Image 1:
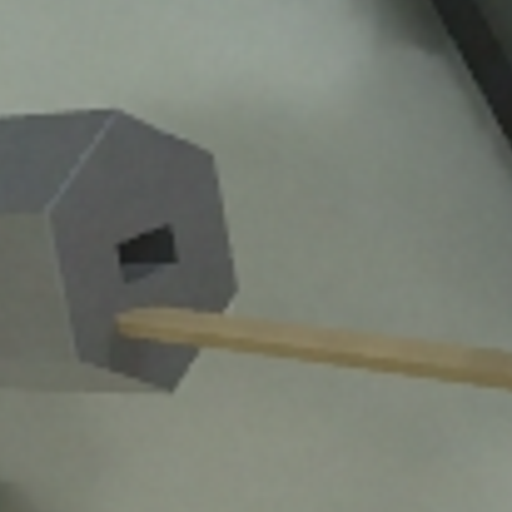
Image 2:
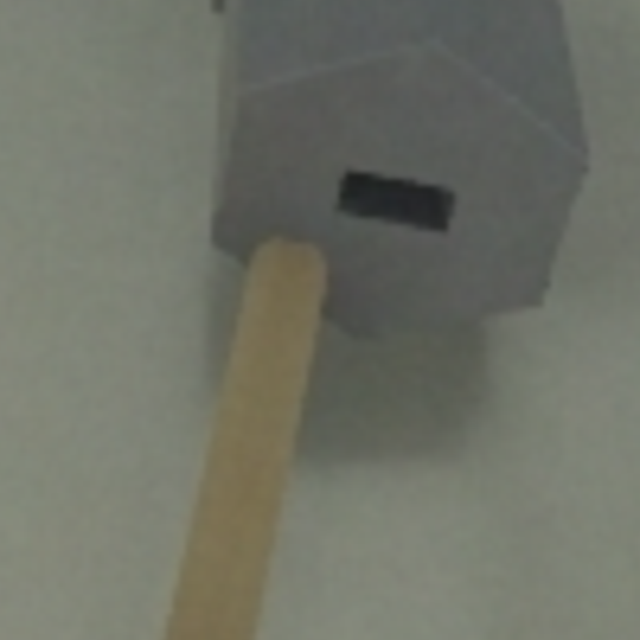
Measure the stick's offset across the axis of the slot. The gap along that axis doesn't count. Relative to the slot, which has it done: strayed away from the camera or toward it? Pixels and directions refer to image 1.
toward
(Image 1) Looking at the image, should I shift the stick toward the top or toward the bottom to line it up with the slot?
Shift it toward the top of the image.
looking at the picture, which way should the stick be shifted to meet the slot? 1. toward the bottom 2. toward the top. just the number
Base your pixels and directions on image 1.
2
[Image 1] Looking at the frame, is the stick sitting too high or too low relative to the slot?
Too low
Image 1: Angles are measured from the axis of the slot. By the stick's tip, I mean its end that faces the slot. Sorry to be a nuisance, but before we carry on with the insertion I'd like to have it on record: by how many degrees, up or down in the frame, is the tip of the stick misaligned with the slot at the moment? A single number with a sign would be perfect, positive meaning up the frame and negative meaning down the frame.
+5°
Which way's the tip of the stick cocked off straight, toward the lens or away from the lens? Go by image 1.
Away
